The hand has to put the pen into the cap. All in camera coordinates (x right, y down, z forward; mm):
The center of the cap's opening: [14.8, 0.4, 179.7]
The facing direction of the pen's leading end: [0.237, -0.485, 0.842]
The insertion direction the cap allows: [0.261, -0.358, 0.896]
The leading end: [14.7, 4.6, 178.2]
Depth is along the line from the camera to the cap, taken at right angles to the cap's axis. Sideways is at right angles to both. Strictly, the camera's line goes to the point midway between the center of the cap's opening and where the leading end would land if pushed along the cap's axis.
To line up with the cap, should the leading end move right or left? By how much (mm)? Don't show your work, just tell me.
Left, 1.9 mm
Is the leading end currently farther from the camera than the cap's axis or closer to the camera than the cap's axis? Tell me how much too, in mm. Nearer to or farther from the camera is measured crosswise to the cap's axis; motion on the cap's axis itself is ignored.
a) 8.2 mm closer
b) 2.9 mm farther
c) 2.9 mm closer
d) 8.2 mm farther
b
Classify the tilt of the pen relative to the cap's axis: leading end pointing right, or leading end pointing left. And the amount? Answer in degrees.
Left, 4 degrees
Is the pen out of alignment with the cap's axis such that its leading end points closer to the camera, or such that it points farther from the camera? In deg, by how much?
Closer, 7 degrees
